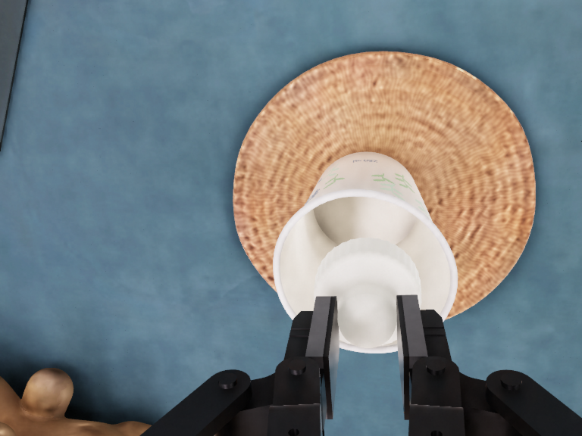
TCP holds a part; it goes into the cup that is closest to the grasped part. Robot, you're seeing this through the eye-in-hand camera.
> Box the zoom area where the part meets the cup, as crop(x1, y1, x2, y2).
crop(270, 110, 570, 410)
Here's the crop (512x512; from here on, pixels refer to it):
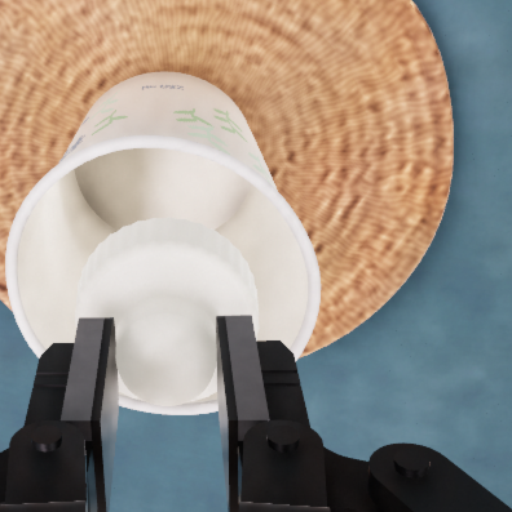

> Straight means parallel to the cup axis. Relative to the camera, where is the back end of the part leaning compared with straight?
Toward the camera

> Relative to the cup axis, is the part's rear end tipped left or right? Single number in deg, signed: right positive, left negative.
+0.8

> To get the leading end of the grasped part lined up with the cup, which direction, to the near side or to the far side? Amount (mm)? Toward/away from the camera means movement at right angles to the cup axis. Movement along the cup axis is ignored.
Far side, 4.5 mm

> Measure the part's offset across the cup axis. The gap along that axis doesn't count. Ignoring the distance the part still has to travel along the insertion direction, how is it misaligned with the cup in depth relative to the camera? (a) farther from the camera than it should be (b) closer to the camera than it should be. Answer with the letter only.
b
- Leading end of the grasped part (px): (166, 299)
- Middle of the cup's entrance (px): (162, 285)
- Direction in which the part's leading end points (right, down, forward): [0.12, -0.34, 0.93]
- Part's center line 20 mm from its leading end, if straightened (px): (164, 348)
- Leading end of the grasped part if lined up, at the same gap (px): (160, 317)
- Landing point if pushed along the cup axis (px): (167, 268)
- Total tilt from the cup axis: 3.4°
